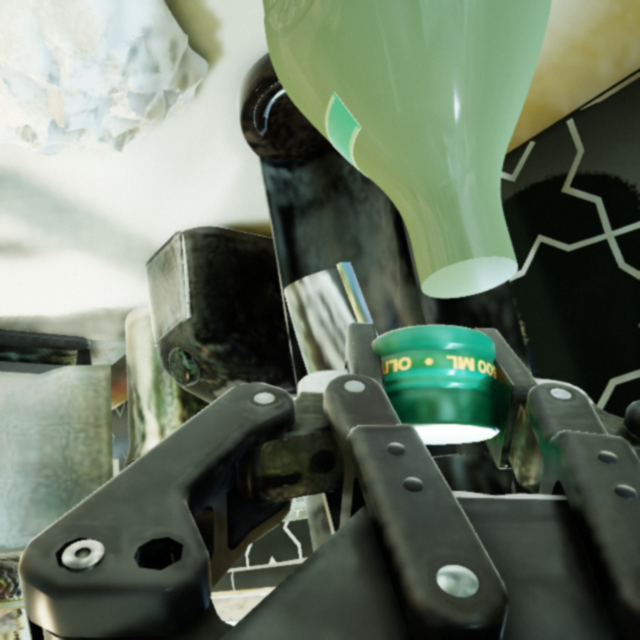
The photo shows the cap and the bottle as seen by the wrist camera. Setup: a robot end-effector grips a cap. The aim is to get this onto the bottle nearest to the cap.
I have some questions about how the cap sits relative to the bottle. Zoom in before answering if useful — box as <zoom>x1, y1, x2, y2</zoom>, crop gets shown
<zoom>250, 230, 590, 570</zoom>
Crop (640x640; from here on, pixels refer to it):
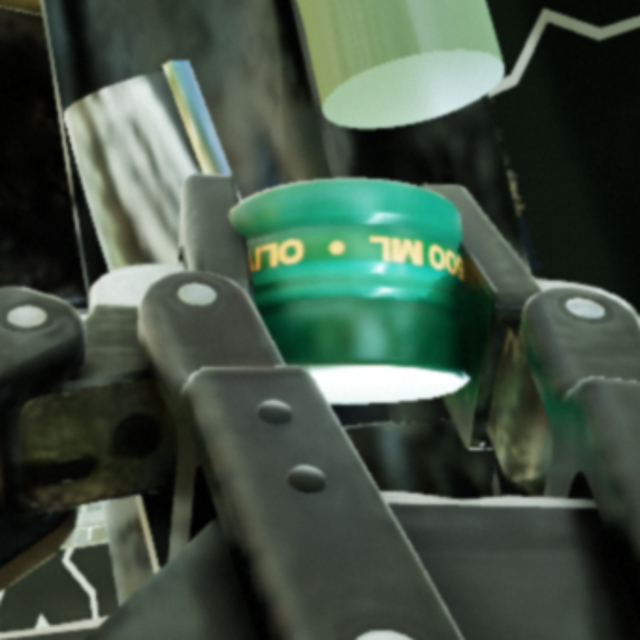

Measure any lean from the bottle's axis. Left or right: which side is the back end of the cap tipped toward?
Left

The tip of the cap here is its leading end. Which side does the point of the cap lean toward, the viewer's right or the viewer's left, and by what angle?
The viewer's right, 9°

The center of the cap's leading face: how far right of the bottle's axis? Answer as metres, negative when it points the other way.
-0.0130

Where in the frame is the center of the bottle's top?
(412, 91)

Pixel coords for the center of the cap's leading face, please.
(340, 213)

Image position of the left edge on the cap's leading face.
(227, 220)

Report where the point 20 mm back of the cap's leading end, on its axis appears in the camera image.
(345, 361)

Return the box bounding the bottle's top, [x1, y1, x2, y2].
[321, 49, 503, 128]

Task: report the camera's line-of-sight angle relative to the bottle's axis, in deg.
69°

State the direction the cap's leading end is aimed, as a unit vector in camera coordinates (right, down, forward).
[0.03, -0.94, 0.35]

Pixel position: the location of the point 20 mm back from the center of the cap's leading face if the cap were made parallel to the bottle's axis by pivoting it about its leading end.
(372, 359)

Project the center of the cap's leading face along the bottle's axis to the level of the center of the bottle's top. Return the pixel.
(317, 107)
